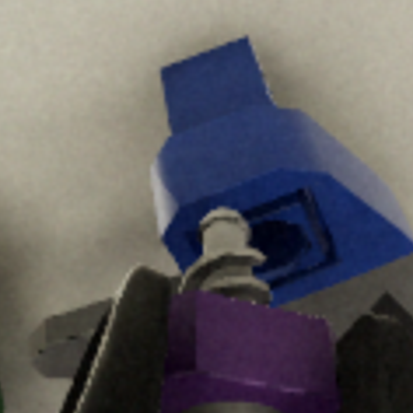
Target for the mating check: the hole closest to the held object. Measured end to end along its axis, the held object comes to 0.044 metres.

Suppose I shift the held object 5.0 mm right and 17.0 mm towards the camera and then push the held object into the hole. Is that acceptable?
No. That move goes the wrong way. Swing the held object's rear end 8° right and 4° away from the camera, pivoting on its leading end. Shift the held object 5.0 mm right and 17.0 mm away from the camera. Then guide it straight in.
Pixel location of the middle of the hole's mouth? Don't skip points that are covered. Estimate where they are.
[267, 250]
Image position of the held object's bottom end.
[223, 220]
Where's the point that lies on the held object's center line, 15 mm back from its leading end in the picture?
[225, 303]
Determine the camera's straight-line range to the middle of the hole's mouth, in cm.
12.7 cm
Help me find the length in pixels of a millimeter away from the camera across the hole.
4.1
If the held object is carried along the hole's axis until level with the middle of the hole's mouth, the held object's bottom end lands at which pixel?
[214, 184]
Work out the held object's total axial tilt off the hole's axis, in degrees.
9
